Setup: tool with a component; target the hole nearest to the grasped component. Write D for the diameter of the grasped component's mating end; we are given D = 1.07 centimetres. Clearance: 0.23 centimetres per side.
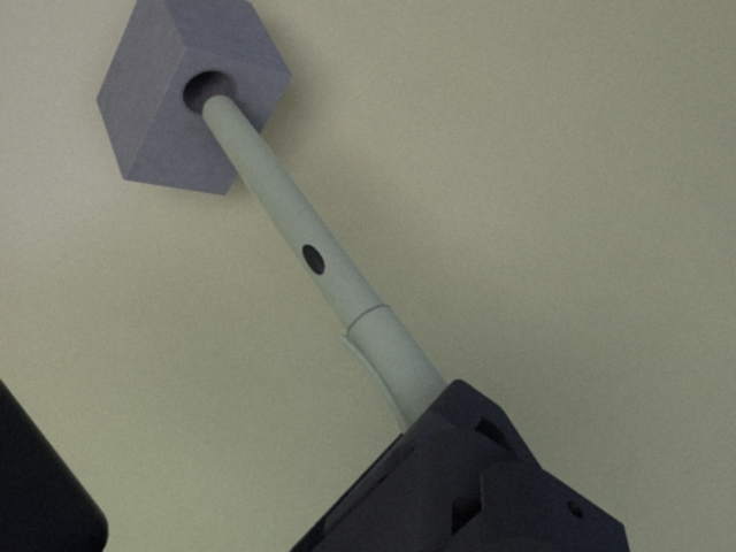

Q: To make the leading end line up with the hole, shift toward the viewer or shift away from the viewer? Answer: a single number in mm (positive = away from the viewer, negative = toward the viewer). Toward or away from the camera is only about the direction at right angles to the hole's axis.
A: -2.7
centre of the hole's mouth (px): [208, 92]
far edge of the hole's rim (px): [217, 111]
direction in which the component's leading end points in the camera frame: [-0.53, -0.73, 0.43]

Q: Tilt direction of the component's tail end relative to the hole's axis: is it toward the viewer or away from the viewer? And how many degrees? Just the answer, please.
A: 8° away

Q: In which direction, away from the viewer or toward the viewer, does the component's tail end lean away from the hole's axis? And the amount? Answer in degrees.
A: 8° away
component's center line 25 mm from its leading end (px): [255, 162]
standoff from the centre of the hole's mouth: 2.9 mm

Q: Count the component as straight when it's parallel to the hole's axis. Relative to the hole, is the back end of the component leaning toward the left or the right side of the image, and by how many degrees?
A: Toward the right side, 8 degrees

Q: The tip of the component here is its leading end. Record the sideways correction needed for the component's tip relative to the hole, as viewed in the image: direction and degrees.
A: Right, 8°
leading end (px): [214, 105]
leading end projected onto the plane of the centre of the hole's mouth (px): [212, 99]
